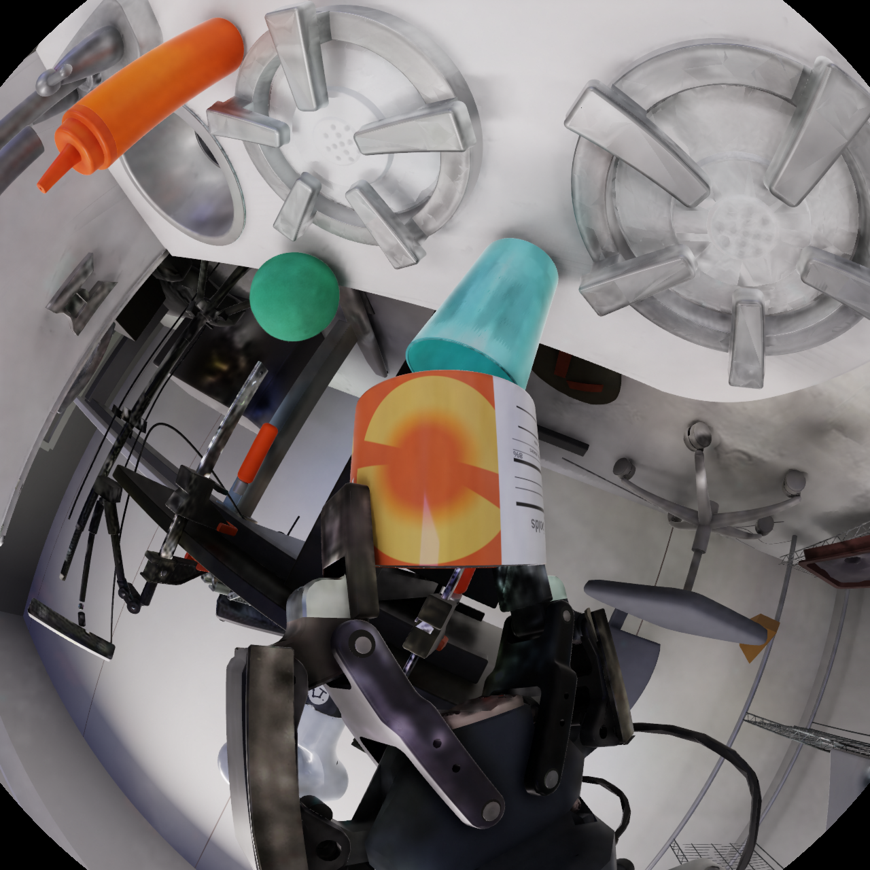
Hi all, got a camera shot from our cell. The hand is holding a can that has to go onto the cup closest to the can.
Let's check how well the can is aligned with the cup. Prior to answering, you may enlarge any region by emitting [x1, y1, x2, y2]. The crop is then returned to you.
[340, 300, 740, 700]
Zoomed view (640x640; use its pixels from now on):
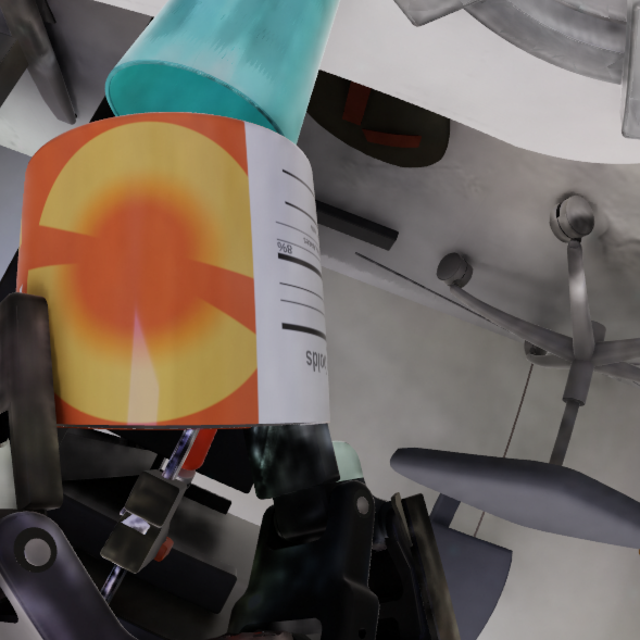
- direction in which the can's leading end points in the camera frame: [0.00, -0.94, 0.35]
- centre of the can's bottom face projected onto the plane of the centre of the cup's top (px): (195, 129)
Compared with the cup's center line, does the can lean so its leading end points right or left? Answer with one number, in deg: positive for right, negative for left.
-25
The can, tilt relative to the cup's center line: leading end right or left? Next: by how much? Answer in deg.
25° left
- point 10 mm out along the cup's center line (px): (176, 163)
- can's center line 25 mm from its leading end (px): (169, 287)
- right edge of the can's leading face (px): (299, 191)
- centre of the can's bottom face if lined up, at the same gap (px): (167, 181)
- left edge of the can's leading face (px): (25, 170)
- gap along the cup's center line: 15.0 mm
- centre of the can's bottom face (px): (168, 180)
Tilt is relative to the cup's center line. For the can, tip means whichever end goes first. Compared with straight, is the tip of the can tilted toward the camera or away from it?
The tip is tilted 5° away from the camera.
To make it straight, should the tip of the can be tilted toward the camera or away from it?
The tip should be tilted 5° toward the camera.
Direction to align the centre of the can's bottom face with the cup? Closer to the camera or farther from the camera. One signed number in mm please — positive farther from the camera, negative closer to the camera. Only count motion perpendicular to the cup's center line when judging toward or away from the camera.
0.7
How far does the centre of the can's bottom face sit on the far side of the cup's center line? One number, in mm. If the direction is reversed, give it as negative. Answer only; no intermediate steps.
-0.7
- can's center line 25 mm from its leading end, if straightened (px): (119, 276)
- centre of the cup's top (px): (194, 129)
